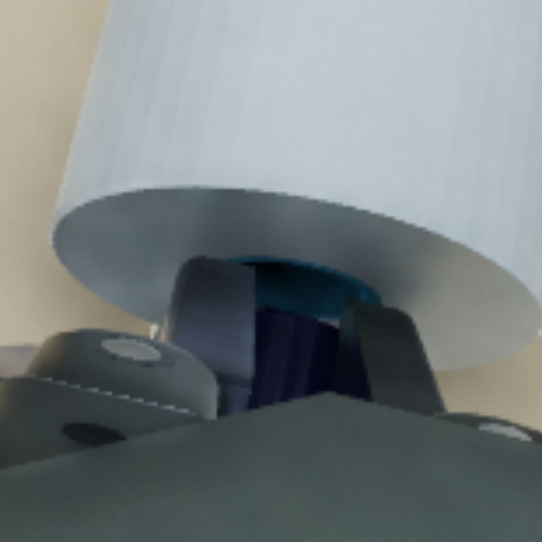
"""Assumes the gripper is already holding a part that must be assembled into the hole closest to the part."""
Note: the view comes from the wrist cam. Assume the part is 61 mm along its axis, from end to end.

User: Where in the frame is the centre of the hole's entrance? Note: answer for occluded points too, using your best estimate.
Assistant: [295, 289]
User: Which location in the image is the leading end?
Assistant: [288, 330]
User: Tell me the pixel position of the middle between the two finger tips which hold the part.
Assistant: [270, 407]
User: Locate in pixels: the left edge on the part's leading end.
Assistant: [222, 318]
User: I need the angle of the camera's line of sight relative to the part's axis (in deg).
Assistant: 74 degrees
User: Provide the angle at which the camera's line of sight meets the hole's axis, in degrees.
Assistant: 71 degrees
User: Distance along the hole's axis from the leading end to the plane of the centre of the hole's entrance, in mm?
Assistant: 2.8 mm
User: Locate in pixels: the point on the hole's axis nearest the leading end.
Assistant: [289, 320]
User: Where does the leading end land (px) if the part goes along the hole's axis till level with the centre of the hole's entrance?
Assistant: [293, 299]
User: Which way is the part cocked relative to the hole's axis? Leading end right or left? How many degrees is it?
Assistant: 0 degrees
